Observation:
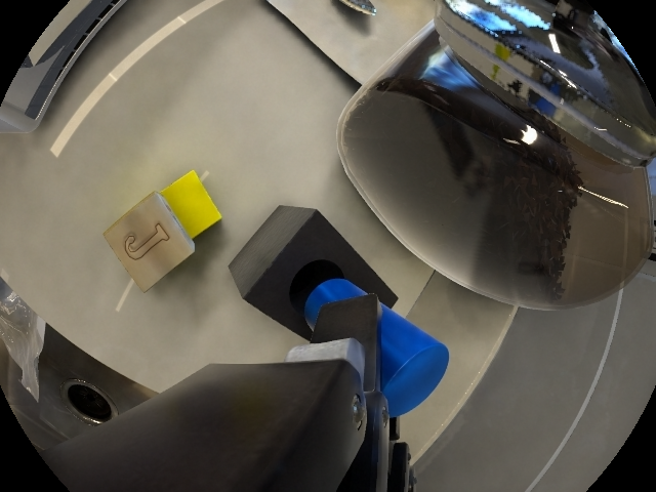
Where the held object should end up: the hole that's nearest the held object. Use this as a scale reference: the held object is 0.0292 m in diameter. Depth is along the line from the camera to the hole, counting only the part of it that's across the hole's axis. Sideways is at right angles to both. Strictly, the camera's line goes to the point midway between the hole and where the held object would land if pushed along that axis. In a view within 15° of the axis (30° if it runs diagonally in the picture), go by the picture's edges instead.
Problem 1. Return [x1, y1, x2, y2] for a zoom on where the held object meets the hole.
[270, 230, 480, 440]
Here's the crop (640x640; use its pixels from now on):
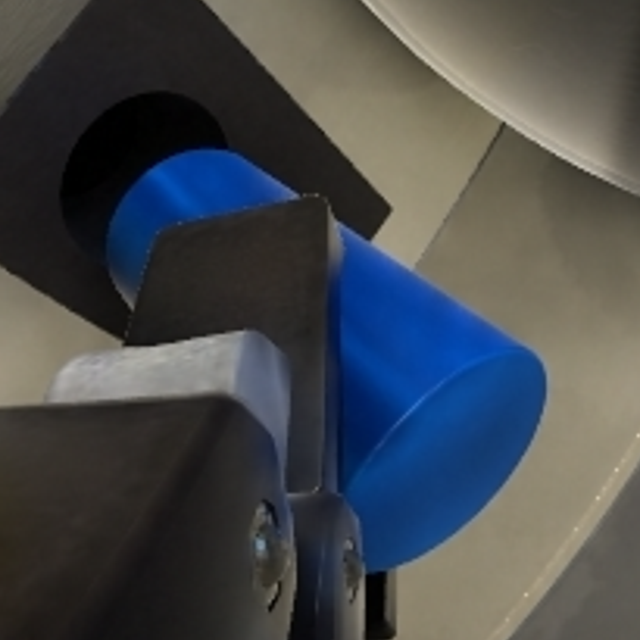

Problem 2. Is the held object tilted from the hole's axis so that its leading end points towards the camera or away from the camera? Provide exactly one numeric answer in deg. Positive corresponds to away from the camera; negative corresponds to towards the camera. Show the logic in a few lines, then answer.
Leading end at (191, 234)
50 mm back along its center line: (393, 420)
If it were straight, that would be at (420, 399)
The difference has a component of 7.6 px towards the camera
At about 4.37 px/mm, that's 7.6 / 4.37 = 1.7 mm
Its back end leans asin(1.7 / 50) = 2° that way, so its leading end points away from the camera
Answer: 2

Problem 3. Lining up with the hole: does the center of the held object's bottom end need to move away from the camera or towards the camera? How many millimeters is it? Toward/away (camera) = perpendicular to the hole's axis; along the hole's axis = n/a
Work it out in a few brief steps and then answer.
Leading end at (191, 234), hole at (149, 184)
Gap along the axis ≈ 7.8 mm
Pushed straight in, it lands at (167, 216)
Its miss has a component of 33.4 px away from the camera
Scale that way ≈ 4.95 px/mm
Offset = 33.4 / 4.95 = 6.7 mm
Answer: 6.7 mm towards

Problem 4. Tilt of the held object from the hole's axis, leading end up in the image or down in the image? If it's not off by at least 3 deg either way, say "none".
up

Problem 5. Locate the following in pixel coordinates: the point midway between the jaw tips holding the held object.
(289, 320)

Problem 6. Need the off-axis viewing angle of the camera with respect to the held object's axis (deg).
37

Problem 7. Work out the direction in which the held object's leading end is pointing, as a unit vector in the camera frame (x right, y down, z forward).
[-0.42, -0.22, 0.88]
